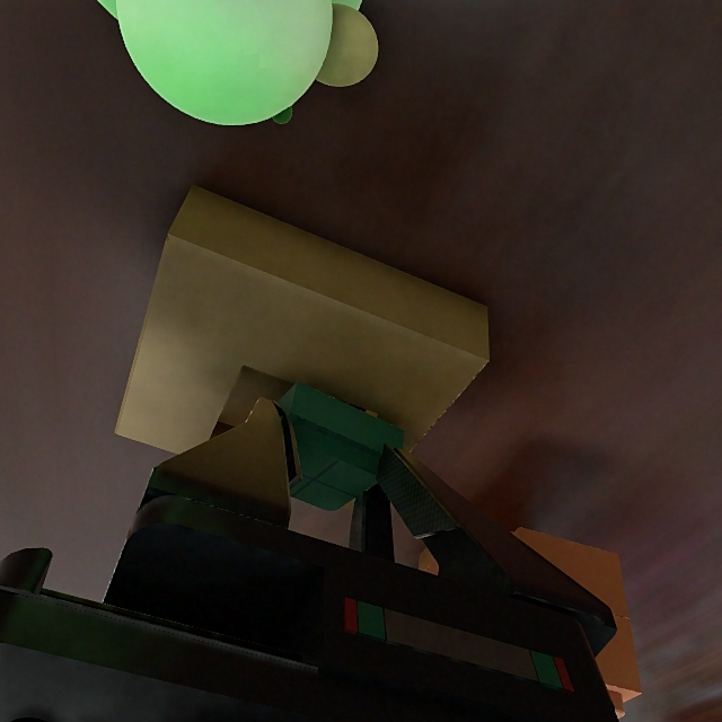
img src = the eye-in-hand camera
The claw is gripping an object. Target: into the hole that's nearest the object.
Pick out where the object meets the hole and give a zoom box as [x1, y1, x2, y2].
[70, 180, 500, 610]
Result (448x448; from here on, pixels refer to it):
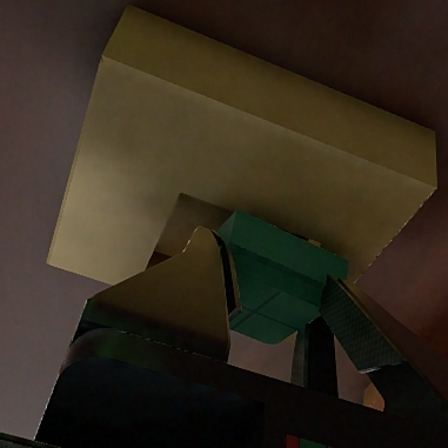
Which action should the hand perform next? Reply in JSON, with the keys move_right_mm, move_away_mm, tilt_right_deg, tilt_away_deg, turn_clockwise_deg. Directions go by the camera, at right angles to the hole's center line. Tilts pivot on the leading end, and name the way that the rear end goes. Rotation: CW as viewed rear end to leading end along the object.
{"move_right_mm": -9.0, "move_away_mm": 4.0, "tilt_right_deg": 0, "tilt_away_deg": -5, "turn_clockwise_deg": -9}
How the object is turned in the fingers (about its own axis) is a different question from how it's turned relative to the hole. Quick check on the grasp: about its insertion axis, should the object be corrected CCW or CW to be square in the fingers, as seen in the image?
CCW
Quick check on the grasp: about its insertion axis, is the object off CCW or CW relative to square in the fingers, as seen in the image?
CW
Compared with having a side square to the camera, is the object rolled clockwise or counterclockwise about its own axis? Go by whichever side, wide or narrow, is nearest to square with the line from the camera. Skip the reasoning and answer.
clockwise
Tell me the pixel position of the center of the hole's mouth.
(228, 259)
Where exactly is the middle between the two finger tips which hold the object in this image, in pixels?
(261, 276)
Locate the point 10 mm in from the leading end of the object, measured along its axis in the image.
(256, 297)
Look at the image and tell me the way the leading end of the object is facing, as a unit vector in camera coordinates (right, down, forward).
[0.13, -0.77, 0.63]
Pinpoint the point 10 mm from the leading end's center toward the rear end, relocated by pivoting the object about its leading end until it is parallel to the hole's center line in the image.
(257, 295)
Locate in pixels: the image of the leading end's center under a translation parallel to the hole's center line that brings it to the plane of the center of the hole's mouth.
(264, 256)
